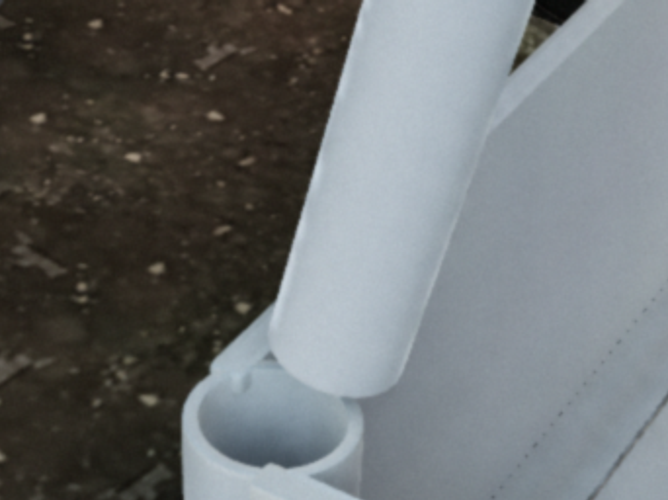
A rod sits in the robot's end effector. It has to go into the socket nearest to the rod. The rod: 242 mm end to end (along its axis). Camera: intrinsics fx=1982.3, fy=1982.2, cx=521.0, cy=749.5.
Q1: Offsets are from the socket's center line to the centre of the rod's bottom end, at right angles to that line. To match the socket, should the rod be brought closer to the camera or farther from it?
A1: Closer

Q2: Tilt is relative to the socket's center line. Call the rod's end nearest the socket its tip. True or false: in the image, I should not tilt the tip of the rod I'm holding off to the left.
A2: True

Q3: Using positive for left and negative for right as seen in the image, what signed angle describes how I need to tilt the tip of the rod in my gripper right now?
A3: -11.9°

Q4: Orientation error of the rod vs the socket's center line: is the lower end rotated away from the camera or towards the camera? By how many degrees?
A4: 0.3° towards

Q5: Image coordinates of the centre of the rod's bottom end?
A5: (335, 351)

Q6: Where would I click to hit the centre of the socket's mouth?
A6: (273, 417)

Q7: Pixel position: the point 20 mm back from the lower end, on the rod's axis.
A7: (387, 191)

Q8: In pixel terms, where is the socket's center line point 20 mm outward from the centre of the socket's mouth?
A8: (277, 253)

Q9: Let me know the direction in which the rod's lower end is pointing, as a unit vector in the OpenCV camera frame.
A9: [-0.31, 0.62, 0.72]

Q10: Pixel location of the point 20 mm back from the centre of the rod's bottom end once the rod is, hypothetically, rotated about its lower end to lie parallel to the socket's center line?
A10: (344, 185)

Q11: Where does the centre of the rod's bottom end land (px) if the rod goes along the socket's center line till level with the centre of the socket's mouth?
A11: (334, 373)

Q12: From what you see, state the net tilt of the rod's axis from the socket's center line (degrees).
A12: 11.9
